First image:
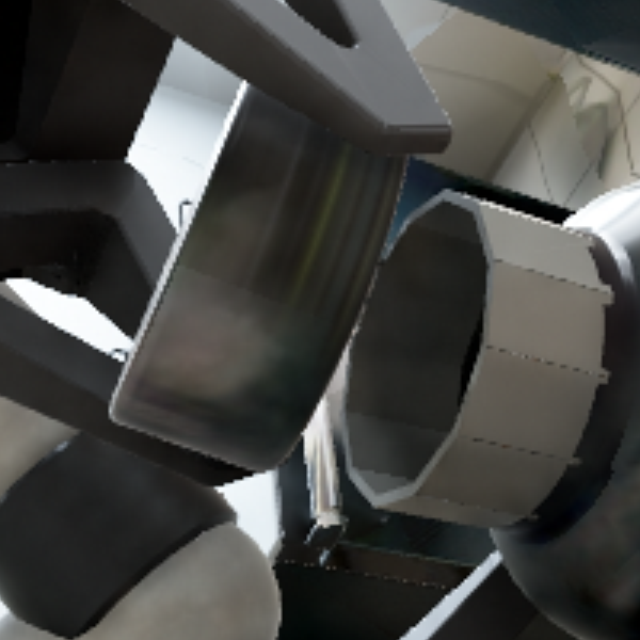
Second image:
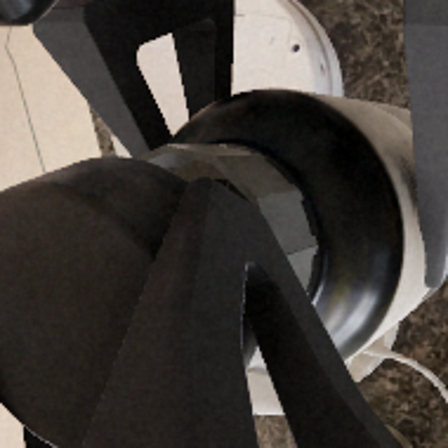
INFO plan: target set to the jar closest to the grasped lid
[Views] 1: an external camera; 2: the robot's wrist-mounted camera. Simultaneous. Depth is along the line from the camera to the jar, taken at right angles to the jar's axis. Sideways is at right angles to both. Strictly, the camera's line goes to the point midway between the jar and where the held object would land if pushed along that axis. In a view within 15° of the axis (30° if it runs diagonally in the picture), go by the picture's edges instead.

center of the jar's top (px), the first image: [409, 343]
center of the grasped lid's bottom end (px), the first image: [337, 294]
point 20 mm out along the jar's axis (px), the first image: [260, 307]
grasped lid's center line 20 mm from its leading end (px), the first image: [183, 236]
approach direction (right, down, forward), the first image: [0.85, 0.28, 0.45]
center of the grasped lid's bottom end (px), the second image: [134, 288]
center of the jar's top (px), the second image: [173, 258]
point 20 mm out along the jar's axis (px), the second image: [101, 273]
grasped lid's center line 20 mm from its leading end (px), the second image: [65, 335]
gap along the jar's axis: 10.6 mm
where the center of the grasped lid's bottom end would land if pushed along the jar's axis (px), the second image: [169, 278]
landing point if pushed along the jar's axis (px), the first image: [412, 314]
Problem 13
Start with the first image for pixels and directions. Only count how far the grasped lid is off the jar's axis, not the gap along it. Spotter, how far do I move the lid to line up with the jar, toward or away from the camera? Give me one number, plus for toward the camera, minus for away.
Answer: +1.4 mm
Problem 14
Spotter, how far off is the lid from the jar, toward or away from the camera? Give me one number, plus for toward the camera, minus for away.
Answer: -1.4 mm
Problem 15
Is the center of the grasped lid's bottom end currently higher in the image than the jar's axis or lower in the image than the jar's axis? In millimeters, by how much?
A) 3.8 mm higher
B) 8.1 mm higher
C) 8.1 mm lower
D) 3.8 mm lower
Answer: A
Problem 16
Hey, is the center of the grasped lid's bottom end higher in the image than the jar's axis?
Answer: yes
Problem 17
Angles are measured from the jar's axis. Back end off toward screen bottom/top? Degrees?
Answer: Toward screen top, 6°
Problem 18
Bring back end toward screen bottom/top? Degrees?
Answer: Toward screen bottom, 6°
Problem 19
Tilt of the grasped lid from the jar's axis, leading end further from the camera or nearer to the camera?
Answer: nearer
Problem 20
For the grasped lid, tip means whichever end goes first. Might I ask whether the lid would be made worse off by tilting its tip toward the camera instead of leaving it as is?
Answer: Yes
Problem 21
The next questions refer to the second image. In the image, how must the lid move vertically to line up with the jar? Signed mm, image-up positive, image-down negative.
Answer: +3.5 mm
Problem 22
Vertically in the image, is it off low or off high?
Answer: Low
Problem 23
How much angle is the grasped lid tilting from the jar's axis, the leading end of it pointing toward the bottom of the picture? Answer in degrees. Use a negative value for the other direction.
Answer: -13
